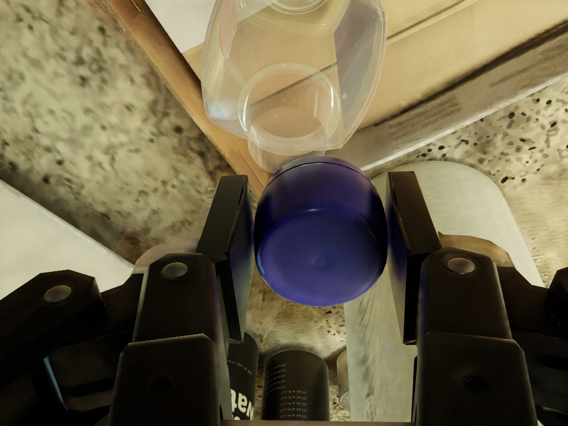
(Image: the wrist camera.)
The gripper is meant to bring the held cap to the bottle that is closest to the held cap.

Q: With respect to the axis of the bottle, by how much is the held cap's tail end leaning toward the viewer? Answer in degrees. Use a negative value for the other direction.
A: 5.0
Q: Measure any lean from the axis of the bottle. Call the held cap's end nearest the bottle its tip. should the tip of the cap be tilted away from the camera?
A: no
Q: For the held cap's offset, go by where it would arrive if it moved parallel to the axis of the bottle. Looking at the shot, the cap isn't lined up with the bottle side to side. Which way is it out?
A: Right
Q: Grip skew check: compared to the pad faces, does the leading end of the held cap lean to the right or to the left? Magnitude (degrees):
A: 0.8 deg left
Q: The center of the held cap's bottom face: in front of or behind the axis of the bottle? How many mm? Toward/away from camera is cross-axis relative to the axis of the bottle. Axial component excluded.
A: 2.6 mm behind
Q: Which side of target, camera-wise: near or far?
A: Far.
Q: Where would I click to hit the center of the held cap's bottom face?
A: (319, 206)
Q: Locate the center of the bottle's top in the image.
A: (287, 143)
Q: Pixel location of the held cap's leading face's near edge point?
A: (321, 153)
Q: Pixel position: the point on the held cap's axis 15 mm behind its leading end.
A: (320, 243)
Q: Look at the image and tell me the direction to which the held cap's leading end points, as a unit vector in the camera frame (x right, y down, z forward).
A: [0.04, -0.56, 0.83]
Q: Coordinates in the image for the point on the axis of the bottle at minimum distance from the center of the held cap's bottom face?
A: (284, 198)
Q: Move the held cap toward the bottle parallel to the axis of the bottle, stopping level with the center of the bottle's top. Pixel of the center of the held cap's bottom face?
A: (317, 151)
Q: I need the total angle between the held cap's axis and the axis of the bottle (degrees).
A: 5.0
